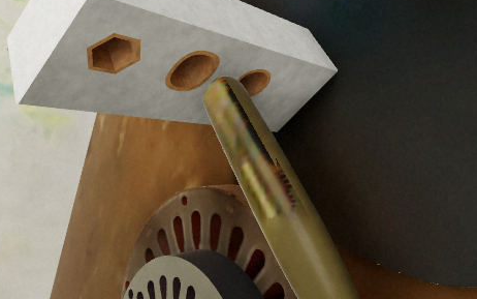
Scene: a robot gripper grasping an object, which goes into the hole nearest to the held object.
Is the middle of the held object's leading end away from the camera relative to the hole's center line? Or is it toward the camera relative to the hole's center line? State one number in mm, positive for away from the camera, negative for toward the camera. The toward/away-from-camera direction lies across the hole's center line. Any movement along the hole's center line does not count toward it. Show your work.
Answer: Leading end at (218,85), hole at (192,71)
Gap along the axis ≈ 6.5 mm
Pushed straight in, it lands at (210,69)
Its miss has a component of 5.9 px away from the camera
Scale that way ≈ 2.06 px/mm
Offset = 5.9 / 2.06 = 2.9 mm
Answer: 2.9

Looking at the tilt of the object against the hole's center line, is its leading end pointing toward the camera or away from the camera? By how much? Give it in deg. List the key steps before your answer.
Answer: If it were straight, the object would be seen about 55° from end-on
It's seen about 56° from end-on
Its rear end leans 56 - 55 = 1° away from the camera, so its leading end points toward the camera
Answer: toward, 1°

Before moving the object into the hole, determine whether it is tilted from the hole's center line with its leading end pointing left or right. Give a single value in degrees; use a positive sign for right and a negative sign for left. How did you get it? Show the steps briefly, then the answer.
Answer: Leading end at (218,85)
50 mm back along its center line: (302,247)
If it were straight, that would be at (298,248)
The difference has a component of 4.1 px right
At about 4.47 px/mm, that's 4.1 / 4.47 = 0.9 mm
Its rear end leans asin(0.9 / 50) = 1° that way, so its leading end points left
Answer: -1
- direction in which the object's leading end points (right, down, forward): [-0.46, -0.69, 0.56]
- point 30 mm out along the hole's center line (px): (232,156)
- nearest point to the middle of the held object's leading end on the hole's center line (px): (200,88)
